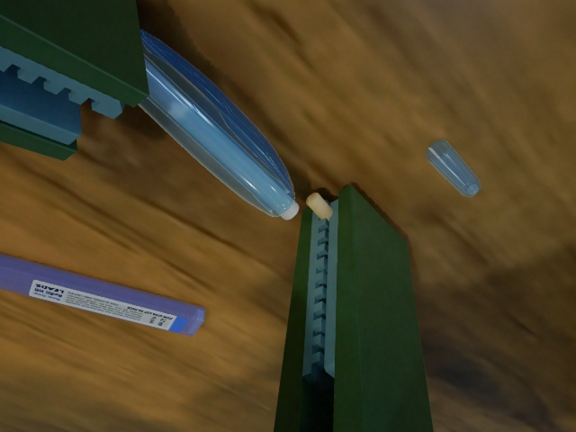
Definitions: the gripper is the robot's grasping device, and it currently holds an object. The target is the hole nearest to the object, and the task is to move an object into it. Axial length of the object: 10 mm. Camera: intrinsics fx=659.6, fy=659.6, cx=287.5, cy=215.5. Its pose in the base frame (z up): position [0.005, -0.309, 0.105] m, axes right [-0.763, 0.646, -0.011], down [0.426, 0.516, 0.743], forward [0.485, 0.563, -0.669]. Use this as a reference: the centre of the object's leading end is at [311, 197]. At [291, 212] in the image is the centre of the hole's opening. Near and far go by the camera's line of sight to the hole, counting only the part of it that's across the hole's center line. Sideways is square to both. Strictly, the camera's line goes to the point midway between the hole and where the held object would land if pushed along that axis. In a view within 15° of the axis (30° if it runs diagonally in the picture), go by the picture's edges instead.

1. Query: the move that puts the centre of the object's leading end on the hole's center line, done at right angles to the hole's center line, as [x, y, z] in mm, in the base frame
[0.3, -0.9, 9.5]
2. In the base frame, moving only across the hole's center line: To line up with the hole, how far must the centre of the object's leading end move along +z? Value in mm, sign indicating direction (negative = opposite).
9.5
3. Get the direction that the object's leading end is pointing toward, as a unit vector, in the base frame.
[-0.01, -0.98, -0.19]
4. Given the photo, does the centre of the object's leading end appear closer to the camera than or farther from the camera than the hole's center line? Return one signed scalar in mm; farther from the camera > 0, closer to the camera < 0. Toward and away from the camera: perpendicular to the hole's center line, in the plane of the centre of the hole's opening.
7.9
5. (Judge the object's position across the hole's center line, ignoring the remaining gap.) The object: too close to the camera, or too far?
Too far
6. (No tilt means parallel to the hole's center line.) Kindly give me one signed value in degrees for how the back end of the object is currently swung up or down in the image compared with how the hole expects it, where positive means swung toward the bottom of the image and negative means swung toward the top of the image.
+4°
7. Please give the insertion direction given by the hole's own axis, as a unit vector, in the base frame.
[0.00, -1.00, -0.09]
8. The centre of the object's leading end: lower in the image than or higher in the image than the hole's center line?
Higher
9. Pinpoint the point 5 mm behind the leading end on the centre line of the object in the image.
[324, 212]
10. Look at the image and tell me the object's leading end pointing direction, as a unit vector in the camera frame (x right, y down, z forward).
[-0.62, -0.65, -0.43]
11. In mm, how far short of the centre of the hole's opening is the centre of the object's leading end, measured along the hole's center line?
5.7 mm
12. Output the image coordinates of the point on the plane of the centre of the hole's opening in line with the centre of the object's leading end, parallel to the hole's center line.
[295, 182]
